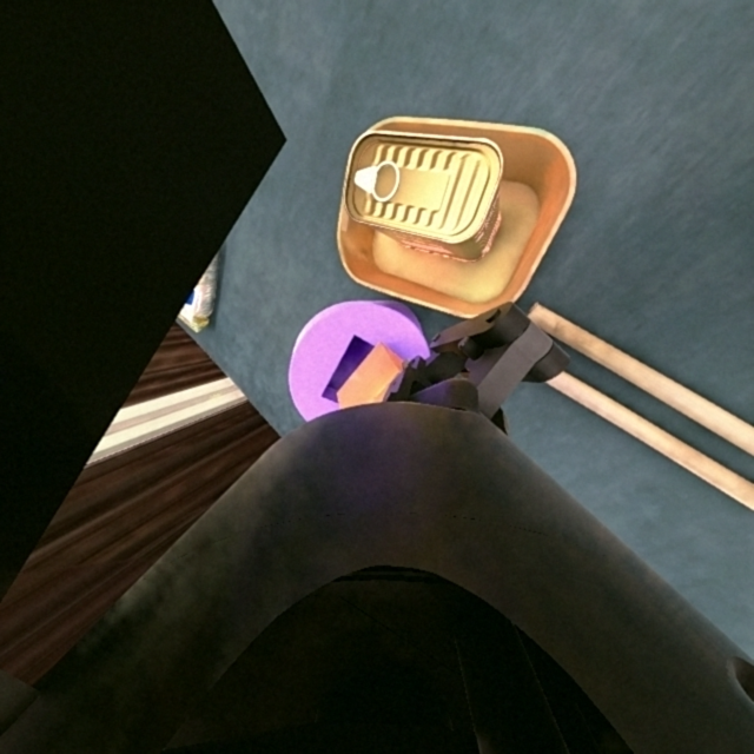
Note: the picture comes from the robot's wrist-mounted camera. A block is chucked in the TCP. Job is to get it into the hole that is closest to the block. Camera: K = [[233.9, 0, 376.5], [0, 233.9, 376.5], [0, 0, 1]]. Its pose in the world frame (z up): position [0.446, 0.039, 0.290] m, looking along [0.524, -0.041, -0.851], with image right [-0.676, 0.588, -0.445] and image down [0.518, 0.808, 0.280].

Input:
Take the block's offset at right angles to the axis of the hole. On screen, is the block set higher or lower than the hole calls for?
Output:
lower
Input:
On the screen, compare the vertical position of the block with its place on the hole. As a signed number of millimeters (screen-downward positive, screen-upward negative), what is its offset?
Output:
+2 mm
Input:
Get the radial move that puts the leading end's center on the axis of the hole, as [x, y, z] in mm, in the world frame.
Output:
[5.0, -6.9, 7.4]
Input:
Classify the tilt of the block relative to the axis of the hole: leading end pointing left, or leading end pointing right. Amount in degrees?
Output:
0°
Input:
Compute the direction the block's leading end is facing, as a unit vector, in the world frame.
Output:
[0.40, -0.53, -0.75]
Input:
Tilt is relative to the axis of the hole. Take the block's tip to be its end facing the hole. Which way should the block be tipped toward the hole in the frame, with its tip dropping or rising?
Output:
dropping
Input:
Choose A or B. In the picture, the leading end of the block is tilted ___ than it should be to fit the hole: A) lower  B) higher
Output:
B
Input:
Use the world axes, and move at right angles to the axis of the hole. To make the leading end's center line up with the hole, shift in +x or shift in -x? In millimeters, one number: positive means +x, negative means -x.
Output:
5
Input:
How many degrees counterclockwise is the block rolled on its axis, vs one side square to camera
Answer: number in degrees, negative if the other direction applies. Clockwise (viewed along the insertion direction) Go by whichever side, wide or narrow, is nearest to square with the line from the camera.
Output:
22
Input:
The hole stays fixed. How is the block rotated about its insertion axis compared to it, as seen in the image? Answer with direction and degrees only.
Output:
clockwise 9 degrees
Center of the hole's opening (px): [365, 379]
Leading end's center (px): [380, 384]
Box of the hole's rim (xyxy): [320, 334, 408, 418]
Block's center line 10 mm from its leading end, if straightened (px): [384, 388]
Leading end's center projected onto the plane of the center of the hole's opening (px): [378, 380]
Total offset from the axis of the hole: 11 mm
